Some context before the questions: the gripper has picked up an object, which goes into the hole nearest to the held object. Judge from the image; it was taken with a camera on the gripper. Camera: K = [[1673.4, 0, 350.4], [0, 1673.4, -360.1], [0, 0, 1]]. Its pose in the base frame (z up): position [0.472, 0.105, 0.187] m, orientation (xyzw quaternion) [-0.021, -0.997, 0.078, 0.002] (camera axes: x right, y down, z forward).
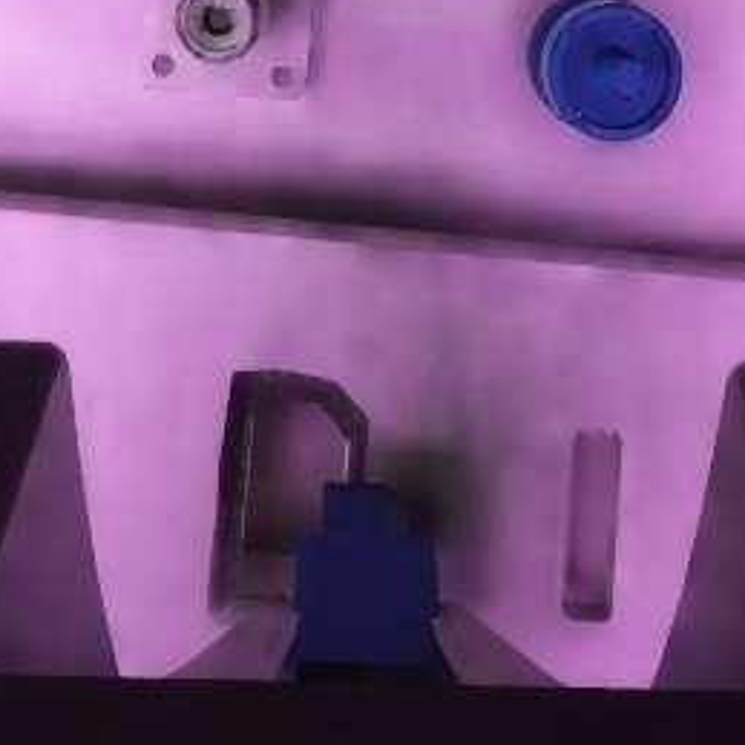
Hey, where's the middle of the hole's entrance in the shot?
(293, 501)

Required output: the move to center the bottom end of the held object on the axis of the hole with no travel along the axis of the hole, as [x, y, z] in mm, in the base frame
[6.5, -4.7, 0.0]

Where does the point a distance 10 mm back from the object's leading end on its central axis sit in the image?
(363, 640)

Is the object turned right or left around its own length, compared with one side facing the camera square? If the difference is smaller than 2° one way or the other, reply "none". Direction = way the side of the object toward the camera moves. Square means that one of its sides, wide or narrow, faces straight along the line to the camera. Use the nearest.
none

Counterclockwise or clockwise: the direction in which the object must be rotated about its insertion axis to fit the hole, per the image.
clockwise

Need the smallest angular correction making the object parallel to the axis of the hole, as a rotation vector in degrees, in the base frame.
[15, -1, 0]

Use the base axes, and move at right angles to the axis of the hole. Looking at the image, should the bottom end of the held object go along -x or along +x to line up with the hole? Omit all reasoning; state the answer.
+x

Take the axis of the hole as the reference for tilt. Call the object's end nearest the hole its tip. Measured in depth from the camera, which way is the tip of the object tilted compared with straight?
Toward the camera

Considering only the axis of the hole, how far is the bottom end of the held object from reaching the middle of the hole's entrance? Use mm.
3.9 mm

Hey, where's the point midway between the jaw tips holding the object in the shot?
(356, 644)

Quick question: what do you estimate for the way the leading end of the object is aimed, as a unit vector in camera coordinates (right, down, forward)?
[0.01, -0.10, 0.99]

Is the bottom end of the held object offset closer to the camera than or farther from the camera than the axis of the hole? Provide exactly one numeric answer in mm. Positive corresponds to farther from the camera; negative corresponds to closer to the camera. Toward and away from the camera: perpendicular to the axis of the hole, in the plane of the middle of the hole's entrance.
4.2

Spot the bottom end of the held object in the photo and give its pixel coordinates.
(363, 566)

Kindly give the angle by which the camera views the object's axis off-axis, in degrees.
35

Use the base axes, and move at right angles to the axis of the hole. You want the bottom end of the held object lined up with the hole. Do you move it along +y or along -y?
-y

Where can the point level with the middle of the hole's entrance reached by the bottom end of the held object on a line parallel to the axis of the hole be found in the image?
(363, 550)
